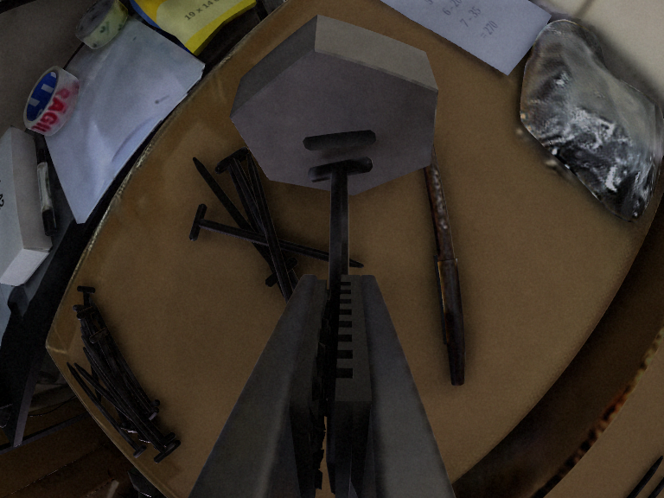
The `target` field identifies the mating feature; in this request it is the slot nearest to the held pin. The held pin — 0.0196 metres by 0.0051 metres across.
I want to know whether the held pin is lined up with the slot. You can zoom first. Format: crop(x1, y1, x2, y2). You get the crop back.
crop(90, 10, 420, 340)
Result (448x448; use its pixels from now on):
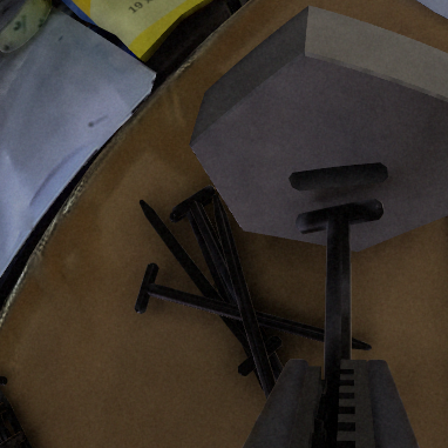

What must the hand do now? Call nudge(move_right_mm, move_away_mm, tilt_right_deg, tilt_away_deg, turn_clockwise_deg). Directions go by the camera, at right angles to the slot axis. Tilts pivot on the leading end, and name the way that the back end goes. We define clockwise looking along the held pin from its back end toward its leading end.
nudge(-0.1, -4.7, 0, -2, 11)

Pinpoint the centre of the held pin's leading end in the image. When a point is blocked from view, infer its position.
(338, 207)

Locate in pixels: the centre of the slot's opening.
(338, 176)

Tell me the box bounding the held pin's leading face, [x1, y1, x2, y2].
[293, 192, 385, 221]

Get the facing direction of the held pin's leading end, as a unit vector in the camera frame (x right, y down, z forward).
[0.02, -0.94, 0.35]

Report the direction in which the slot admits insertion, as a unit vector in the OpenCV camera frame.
[0.01, -0.93, 0.37]

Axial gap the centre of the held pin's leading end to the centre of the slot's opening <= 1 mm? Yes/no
no

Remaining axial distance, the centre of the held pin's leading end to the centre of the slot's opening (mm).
5 mm

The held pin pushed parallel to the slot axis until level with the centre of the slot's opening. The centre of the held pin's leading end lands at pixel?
(338, 190)

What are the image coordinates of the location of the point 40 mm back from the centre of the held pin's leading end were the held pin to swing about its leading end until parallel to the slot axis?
(339, 390)
